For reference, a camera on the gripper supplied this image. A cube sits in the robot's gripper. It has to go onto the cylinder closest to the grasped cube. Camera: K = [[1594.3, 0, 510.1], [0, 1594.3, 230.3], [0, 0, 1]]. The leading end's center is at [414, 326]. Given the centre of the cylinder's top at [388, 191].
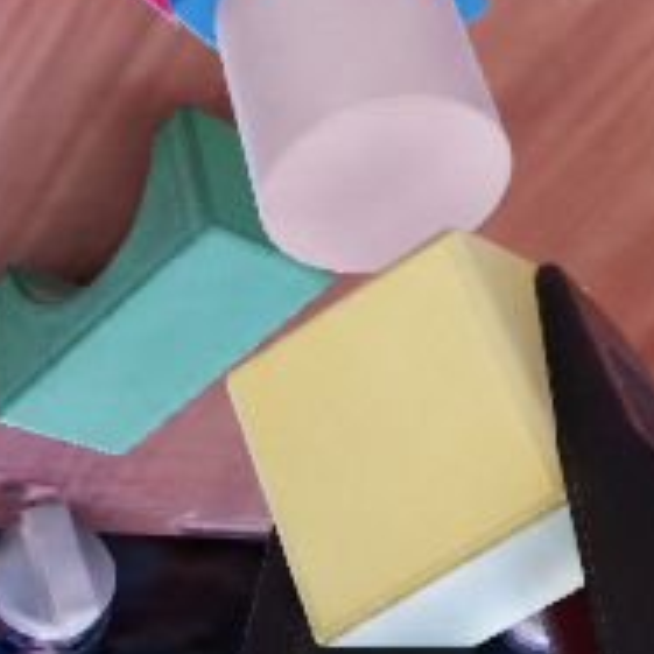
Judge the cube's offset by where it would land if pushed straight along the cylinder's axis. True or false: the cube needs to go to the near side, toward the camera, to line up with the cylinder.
False

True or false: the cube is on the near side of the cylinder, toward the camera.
True

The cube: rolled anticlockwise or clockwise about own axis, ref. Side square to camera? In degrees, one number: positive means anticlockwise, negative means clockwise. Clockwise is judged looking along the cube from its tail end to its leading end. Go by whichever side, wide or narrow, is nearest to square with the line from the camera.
23

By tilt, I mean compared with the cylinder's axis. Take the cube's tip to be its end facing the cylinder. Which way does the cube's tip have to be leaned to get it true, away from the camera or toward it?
Away

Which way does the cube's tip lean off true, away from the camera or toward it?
Toward

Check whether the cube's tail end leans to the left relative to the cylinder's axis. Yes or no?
No
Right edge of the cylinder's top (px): [513, 153]
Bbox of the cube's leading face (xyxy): [215, 218, 590, 414]
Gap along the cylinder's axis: 19.7 mm
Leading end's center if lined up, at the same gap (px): [433, 332]
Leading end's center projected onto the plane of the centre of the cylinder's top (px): [370, 185]
